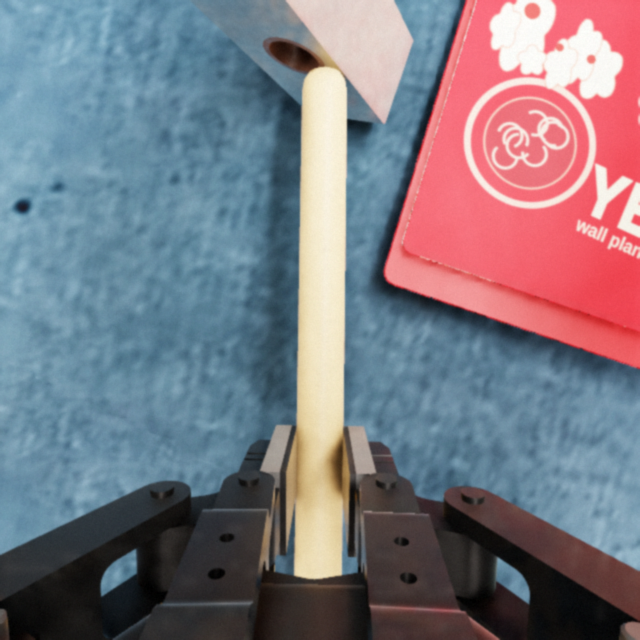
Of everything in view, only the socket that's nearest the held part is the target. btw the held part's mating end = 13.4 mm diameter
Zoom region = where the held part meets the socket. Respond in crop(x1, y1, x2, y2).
crop(220, 0, 450, 230)
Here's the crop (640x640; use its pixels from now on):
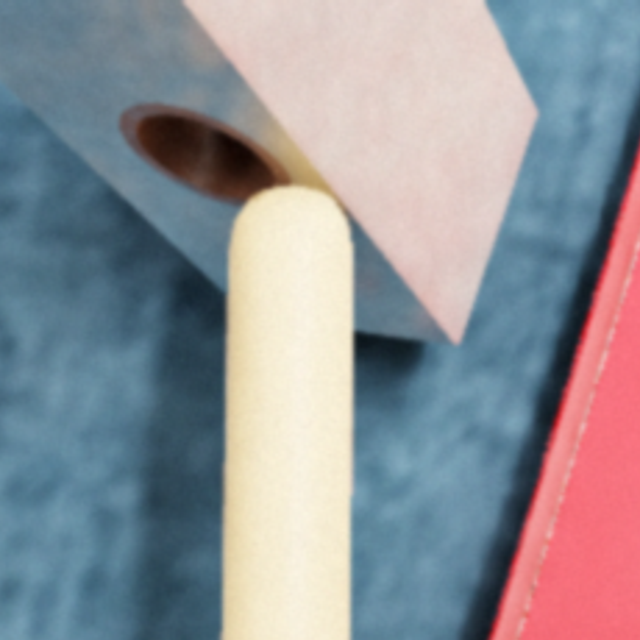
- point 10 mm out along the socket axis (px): (176, 252)
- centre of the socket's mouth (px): (206, 159)

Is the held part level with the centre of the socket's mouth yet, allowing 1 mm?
yes
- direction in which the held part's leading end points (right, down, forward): [0.01, -0.99, -0.11]
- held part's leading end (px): (291, 193)
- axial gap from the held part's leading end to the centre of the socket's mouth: 0.8 mm

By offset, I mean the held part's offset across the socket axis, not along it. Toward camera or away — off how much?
2.5 mm toward the camera.

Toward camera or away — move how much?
2.5 mm away from the camera.

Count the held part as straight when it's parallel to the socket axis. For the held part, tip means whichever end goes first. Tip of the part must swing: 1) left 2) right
2

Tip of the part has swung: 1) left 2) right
1
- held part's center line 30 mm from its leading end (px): (288, 487)
